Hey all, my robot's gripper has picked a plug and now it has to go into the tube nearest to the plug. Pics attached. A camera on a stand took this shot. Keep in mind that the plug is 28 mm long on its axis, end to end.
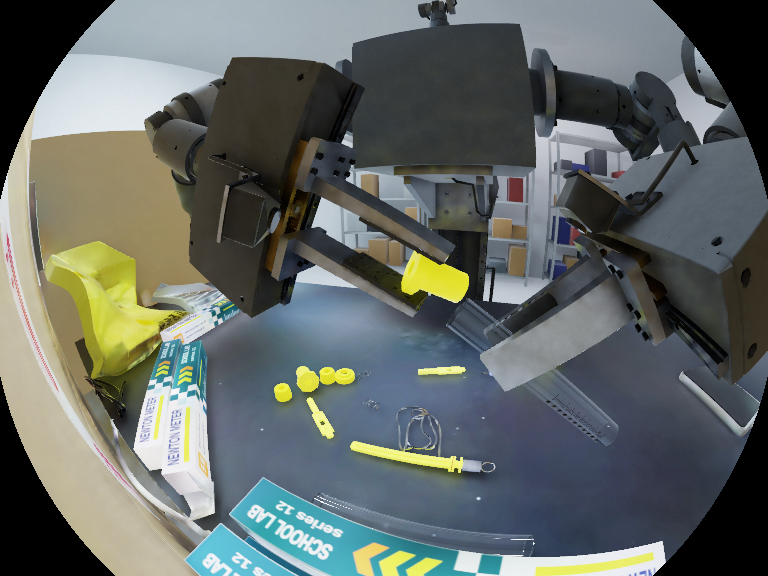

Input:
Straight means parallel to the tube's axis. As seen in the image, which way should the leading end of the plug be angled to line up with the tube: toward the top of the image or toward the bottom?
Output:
bottom

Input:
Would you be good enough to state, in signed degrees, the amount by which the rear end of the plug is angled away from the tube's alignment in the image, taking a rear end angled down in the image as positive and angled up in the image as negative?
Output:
+14°

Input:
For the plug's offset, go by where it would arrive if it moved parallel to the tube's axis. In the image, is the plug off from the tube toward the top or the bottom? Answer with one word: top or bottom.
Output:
top

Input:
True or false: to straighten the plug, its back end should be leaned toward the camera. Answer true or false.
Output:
false
